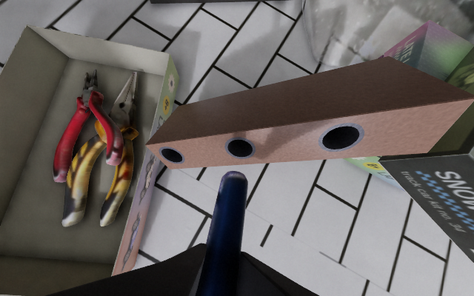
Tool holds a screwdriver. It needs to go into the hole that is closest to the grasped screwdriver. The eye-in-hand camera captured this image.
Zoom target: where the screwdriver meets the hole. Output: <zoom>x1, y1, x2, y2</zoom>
<zoom>120, 96, 320, 296</zoom>
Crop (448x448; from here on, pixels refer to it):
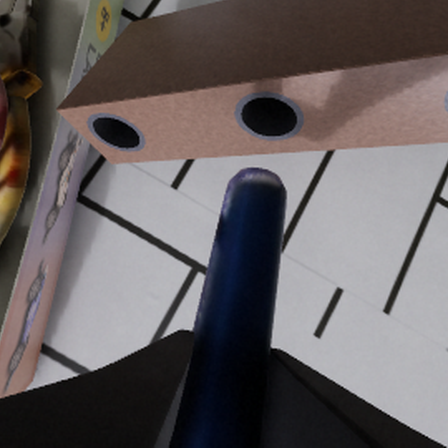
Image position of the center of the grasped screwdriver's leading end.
(259, 174)
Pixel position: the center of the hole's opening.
(268, 118)
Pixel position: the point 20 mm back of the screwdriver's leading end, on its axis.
(244, 260)
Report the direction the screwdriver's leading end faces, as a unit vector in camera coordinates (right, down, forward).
[0.15, -0.77, 0.62]
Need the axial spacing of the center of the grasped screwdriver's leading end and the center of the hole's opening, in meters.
0.019
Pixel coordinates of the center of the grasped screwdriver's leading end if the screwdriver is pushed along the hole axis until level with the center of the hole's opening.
(270, 119)
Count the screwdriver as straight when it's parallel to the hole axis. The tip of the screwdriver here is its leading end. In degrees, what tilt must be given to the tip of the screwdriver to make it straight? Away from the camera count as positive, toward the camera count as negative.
+5°
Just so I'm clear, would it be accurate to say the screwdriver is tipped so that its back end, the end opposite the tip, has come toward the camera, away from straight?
No
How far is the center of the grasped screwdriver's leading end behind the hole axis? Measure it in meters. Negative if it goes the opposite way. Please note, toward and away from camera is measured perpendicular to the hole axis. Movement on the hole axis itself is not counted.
0.000
